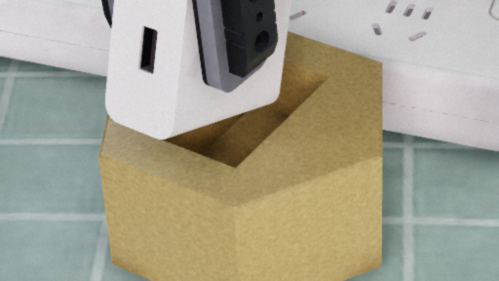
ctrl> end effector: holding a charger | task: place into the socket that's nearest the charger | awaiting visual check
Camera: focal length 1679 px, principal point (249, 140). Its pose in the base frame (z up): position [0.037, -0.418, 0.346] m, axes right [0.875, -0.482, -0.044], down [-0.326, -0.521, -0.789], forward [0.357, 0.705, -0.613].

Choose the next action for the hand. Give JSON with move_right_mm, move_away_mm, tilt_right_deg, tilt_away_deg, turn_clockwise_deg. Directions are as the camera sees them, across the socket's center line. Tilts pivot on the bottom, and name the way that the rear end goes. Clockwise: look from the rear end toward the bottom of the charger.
{"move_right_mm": 15.6, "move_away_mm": 15.2, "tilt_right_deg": -10, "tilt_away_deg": -16, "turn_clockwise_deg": -5}
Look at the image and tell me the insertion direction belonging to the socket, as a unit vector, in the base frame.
[0.00, 0.00, -1.00]
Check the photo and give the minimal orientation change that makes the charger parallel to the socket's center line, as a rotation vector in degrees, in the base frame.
[10, -16, 0]
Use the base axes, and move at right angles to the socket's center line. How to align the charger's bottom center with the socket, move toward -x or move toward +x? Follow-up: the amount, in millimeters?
+x, 21 mm
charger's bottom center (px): (192, 112)
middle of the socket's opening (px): (244, 106)
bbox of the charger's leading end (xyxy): [108, 85, 272, 142]
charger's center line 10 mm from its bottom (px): (196, 80)
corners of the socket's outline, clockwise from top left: (156, 137), (253, 50), (329, 77), (235, 168)
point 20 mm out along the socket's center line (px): (241, 52)
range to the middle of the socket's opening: 50.8 cm
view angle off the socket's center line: 53°
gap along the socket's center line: 10 mm
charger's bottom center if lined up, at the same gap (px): (243, 78)
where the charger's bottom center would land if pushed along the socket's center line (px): (194, 141)
